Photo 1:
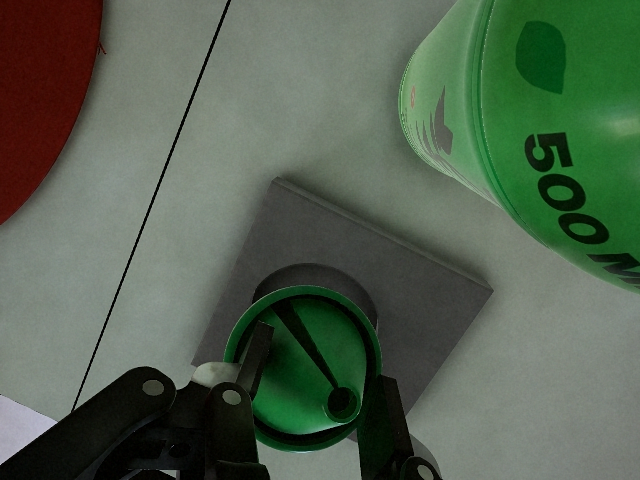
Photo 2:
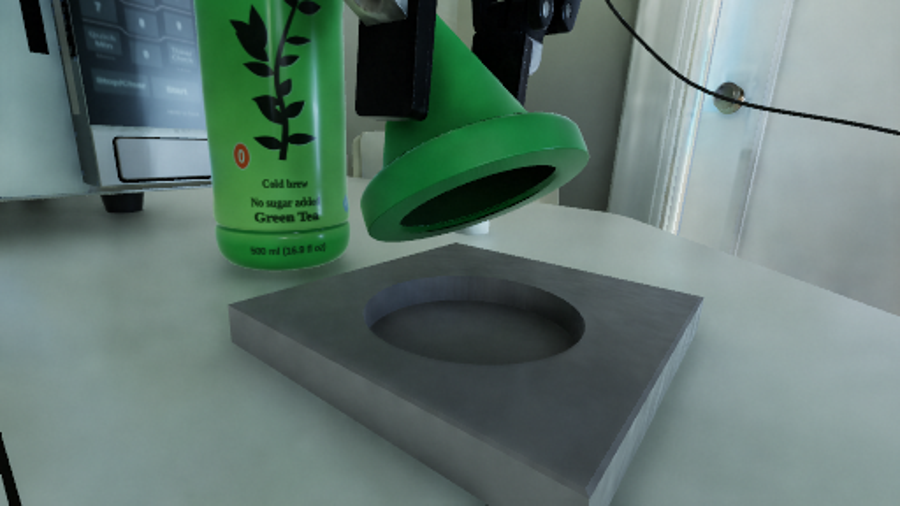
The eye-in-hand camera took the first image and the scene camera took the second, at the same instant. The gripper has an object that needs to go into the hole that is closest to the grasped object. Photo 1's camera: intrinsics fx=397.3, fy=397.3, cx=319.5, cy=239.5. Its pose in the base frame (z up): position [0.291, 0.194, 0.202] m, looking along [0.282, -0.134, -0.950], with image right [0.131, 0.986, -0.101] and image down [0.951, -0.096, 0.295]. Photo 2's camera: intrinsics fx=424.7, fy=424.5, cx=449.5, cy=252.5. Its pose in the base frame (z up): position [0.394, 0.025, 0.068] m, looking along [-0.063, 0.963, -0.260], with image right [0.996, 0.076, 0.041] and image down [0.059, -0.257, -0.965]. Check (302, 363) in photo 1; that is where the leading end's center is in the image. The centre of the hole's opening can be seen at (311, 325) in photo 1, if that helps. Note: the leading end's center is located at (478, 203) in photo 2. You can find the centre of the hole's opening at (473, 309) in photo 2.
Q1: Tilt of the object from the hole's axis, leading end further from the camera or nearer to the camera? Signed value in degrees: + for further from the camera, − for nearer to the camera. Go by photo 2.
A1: -22

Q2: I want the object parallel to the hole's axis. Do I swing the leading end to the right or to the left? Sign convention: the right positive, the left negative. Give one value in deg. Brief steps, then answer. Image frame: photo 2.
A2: Leading end at (478, 203)
30 mm back along its center line: (448, 116)
If it were straight, that would be at (484, 100)
The difference has a component of 36.8 px to the left
At about 3.28 px/mm, that's 36.8 / 3.28 = 11.2 mm
Its rear end leans asin(11.2 / 30) = 22° that way, so its leading end points to the right
Answer: -22
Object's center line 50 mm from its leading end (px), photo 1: (327, 388)
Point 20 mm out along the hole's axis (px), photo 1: (306, 345)
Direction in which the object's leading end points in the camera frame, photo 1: [-0.21, 0.14, 0.97]
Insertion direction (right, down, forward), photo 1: [0.10, -0.30, 0.95]
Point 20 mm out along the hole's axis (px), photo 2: (476, 250)
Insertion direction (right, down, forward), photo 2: [-0.04, 0.96, 0.26]
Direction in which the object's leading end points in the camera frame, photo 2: [0.31, 0.94, -0.14]
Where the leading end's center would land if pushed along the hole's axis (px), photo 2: (472, 308)
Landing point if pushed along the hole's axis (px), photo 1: (311, 324)

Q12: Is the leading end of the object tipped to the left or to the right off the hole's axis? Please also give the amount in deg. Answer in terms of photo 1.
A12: Left, 11°

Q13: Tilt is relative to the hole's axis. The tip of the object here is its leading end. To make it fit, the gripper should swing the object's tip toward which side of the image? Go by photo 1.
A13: Right
